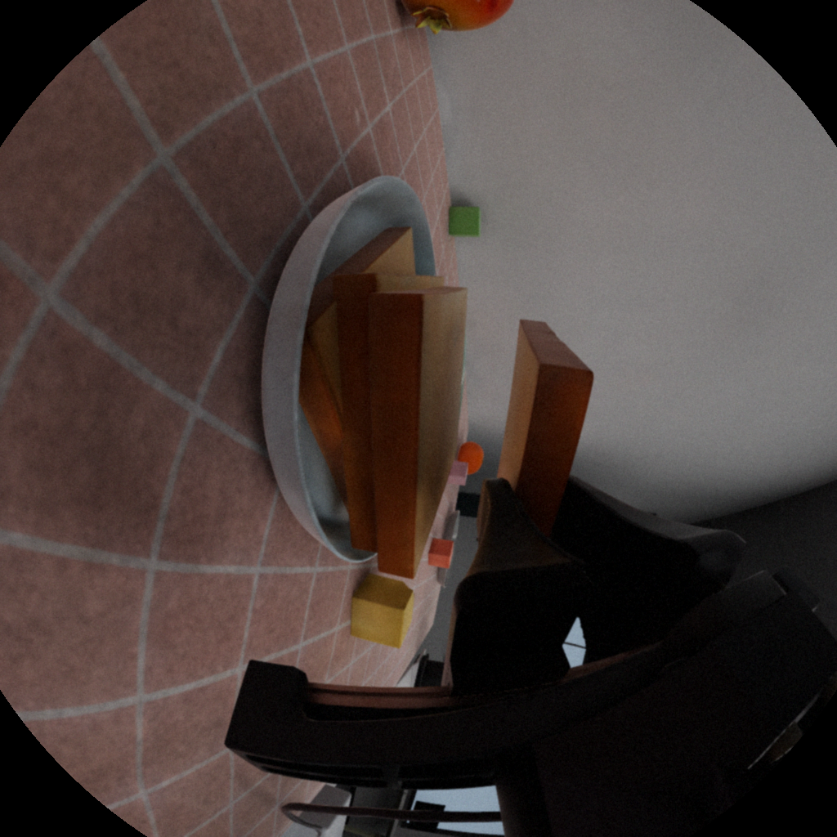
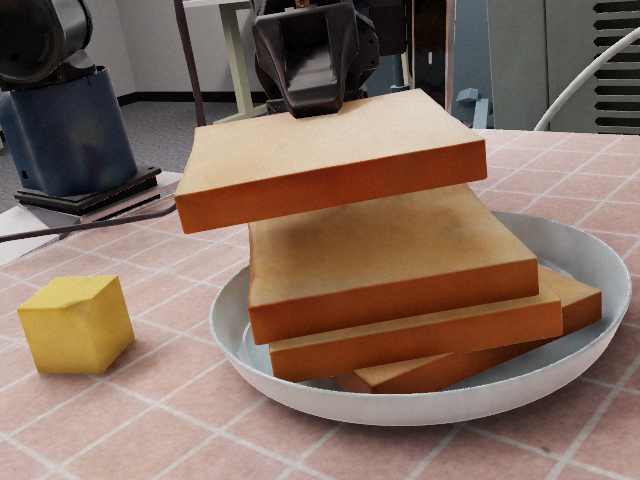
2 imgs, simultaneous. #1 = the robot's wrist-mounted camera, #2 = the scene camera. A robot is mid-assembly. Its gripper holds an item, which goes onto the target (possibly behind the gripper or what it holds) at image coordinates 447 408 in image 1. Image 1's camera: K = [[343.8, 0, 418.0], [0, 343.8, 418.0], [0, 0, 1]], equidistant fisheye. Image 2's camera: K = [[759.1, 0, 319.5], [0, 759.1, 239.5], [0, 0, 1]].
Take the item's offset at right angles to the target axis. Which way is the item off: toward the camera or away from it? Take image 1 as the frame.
Away from the camera, 2 mm.
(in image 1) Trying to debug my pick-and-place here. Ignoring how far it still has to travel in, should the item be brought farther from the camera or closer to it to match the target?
Closer
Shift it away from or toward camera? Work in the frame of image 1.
Toward
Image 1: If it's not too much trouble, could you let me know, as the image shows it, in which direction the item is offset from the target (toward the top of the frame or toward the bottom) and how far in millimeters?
Toward the bottom of the frame, 17 mm
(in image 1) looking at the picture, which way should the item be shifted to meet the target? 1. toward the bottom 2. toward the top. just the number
2
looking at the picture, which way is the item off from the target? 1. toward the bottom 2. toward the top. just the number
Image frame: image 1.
1
